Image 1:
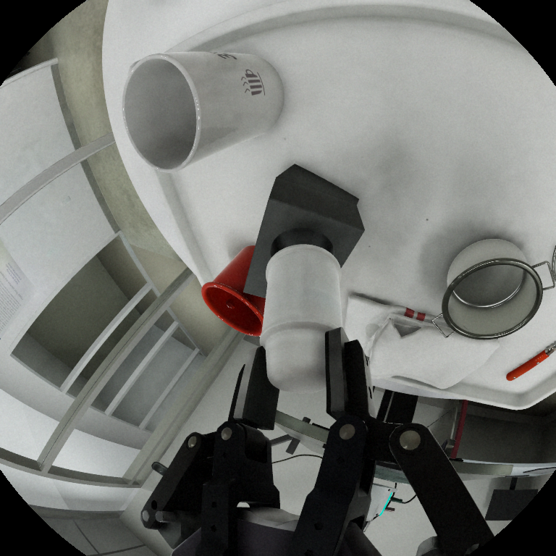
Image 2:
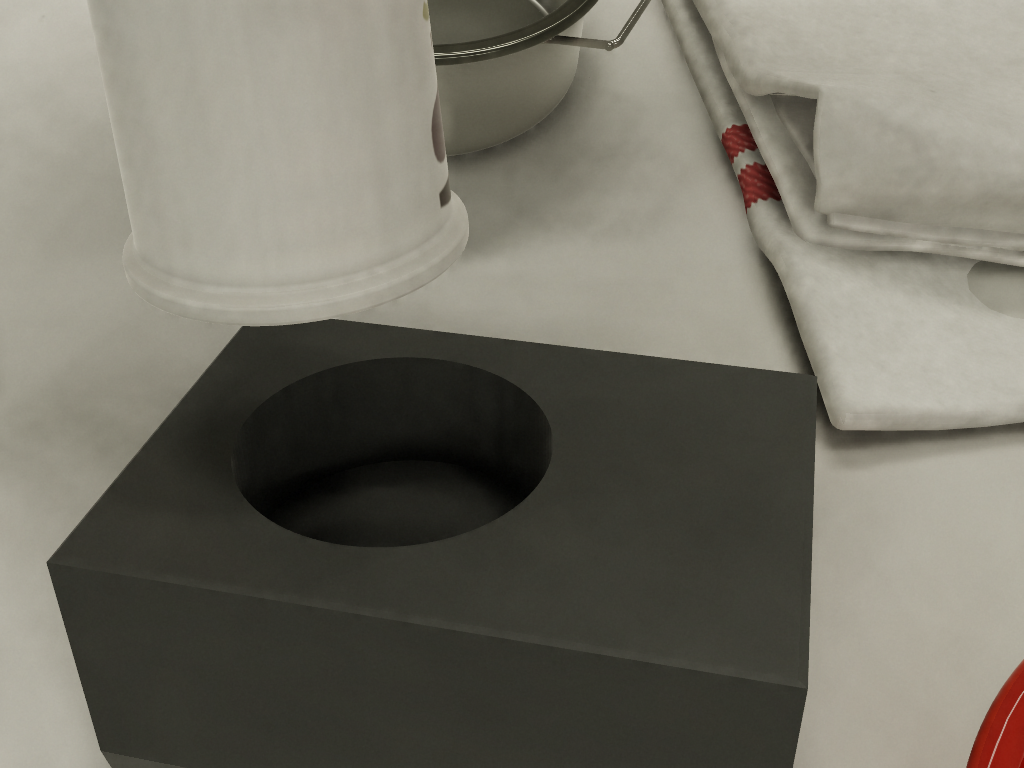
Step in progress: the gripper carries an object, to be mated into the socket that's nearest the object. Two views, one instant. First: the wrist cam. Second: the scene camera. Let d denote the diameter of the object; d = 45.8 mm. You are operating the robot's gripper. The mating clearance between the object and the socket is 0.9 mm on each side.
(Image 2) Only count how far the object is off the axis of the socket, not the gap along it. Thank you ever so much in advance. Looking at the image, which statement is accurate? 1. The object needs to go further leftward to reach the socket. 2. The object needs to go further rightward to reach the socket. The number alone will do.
2
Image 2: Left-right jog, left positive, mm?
-11 mm
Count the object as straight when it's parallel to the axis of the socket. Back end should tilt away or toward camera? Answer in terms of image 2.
toward
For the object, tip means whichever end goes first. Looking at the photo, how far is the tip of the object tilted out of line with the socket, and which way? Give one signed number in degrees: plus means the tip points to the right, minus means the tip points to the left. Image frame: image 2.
3°
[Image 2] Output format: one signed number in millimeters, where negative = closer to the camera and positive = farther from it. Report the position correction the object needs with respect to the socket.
-3
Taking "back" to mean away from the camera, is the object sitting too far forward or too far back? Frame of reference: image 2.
too far back
